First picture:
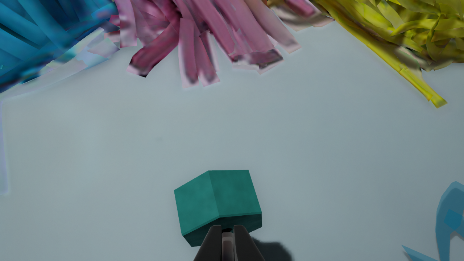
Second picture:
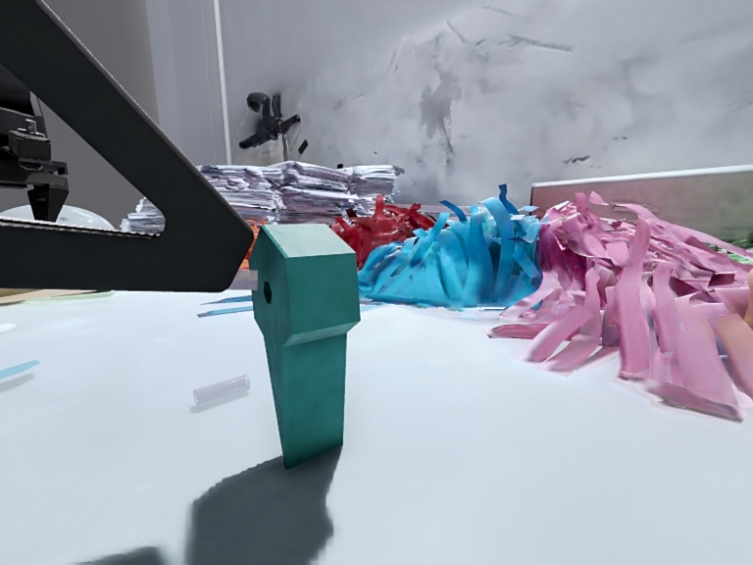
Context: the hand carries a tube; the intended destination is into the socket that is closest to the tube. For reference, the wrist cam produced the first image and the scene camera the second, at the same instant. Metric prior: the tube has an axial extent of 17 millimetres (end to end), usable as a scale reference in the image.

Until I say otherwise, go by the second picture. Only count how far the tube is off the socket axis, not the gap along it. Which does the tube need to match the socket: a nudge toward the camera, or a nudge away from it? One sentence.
It needs a nudge away from the camera.
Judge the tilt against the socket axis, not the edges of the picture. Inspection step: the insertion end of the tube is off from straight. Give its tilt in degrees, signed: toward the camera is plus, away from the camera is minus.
12°
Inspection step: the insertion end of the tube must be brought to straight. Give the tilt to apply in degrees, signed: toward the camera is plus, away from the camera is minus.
-12°
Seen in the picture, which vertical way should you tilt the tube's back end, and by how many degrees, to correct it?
Down, 8°
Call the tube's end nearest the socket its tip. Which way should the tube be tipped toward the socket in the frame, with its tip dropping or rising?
rising
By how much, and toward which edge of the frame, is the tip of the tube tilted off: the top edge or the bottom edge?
8° toward the bottom edge
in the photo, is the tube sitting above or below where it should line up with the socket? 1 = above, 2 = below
1
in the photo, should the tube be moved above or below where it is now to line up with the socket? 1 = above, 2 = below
2
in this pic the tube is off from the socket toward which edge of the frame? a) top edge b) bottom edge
a
